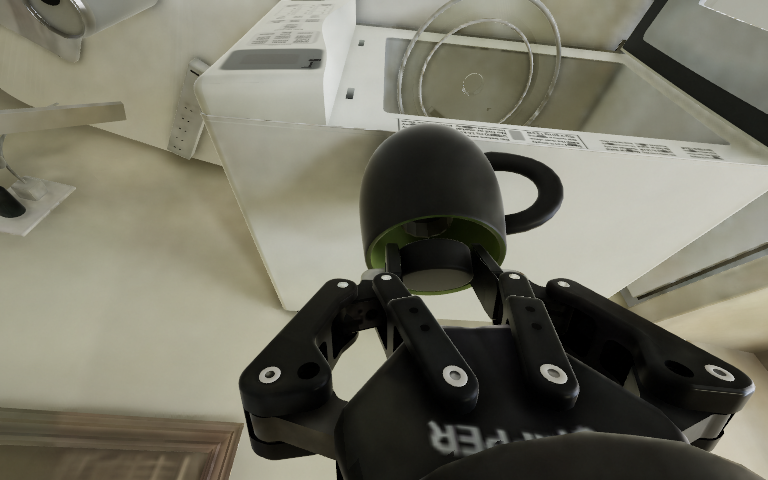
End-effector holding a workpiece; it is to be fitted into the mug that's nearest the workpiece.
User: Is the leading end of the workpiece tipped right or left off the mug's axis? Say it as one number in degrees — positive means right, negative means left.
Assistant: +1.2
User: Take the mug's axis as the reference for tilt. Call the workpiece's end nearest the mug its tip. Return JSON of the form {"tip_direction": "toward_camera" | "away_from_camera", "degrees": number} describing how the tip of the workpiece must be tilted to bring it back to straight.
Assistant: {"tip_direction": "away_from_camera", "degrees": 12.8}
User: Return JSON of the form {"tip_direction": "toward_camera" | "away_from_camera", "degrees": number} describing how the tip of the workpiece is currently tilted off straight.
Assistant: {"tip_direction": "toward_camera", "degrees": 12.8}
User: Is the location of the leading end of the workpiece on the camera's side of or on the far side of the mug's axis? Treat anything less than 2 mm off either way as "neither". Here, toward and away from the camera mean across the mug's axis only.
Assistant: camera's side
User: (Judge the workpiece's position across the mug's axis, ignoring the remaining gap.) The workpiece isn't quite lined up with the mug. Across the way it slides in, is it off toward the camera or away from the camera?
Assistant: toward
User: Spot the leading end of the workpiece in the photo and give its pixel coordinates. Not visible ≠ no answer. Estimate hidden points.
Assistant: [432, 253]
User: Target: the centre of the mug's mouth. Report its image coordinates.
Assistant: [433, 261]
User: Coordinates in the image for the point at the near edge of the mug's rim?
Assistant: [429, 218]
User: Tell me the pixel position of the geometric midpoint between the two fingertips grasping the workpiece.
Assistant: [431, 260]
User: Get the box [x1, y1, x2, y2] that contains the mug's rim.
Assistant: [369, 217, 500, 292]
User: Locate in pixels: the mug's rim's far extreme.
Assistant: [437, 292]
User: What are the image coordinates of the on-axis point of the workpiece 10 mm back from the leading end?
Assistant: [433, 269]
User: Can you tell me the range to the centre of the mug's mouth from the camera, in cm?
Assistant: 18.8 cm
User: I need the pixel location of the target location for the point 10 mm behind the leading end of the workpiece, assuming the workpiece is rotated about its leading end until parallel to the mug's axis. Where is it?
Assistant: [433, 267]
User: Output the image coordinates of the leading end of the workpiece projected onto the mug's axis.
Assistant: [434, 269]
